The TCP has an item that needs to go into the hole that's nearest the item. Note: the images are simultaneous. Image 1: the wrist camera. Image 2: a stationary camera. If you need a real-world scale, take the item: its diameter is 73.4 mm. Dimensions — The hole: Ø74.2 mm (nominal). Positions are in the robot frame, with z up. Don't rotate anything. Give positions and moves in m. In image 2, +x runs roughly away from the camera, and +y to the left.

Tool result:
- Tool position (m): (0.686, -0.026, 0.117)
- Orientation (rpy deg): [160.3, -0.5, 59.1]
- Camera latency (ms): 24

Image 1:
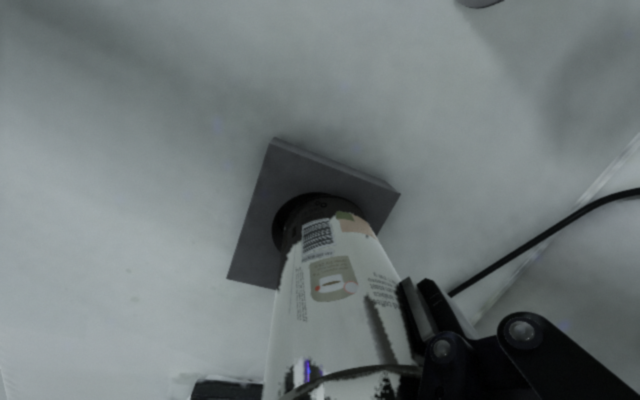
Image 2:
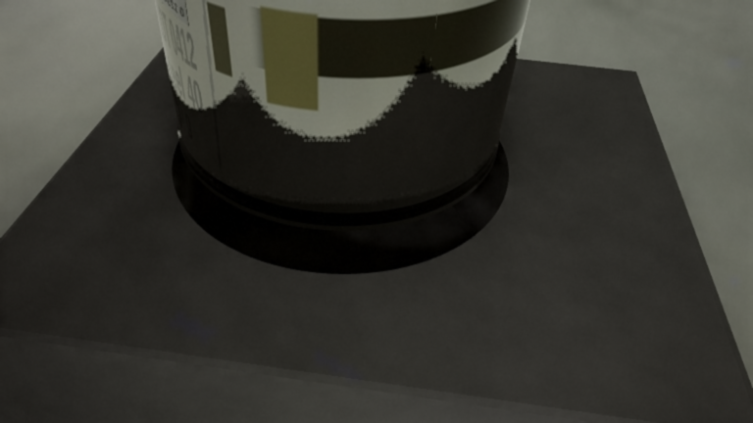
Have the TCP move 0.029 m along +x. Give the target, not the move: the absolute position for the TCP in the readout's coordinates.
(0.715, -0.026, 0.117)
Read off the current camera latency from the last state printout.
24 ms
